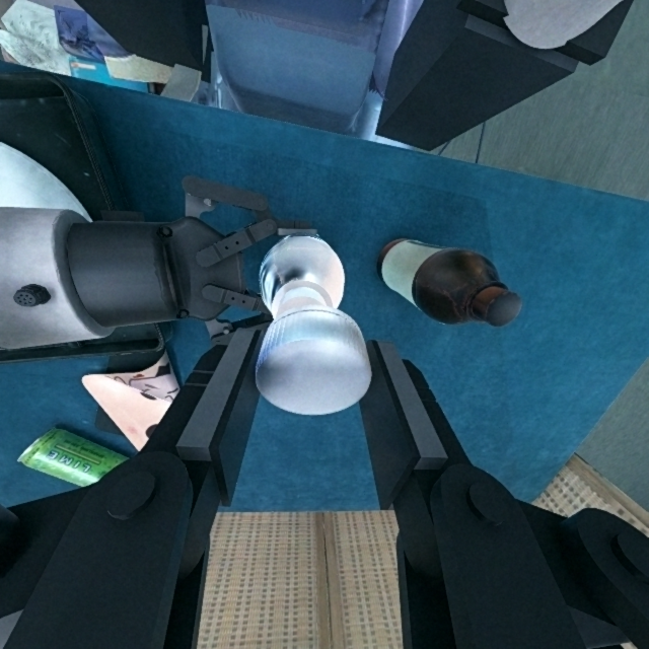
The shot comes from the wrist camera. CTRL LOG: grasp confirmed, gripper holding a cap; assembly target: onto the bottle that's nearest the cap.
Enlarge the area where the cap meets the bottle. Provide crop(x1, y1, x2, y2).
crop(210, 270, 420, 480)
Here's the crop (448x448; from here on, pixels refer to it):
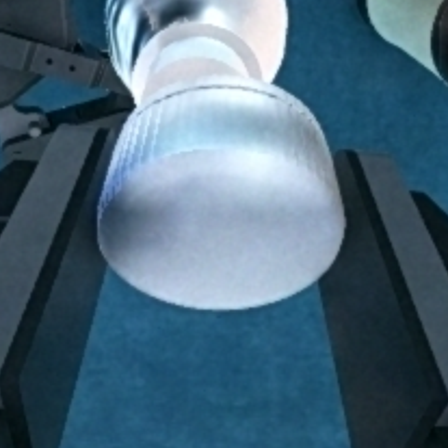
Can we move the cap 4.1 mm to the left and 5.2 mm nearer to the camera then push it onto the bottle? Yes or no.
No. That move goes the wrong way. Tilt the cap's rear end 4.0 degrees to the right and 15.5 degrees nearer to the camera, pivoting on its leading end. Move the cap 4.1 mm to the left and 5.2 mm further from the camera. Then guide it straight on.
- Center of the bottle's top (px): (198, 112)
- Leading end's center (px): (222, 158)
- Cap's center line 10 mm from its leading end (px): (221, 207)
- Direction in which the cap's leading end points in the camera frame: [-0.02, -0.63, 0.78]
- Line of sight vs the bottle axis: 23.0 degrees
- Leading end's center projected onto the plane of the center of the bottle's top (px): (216, 89)
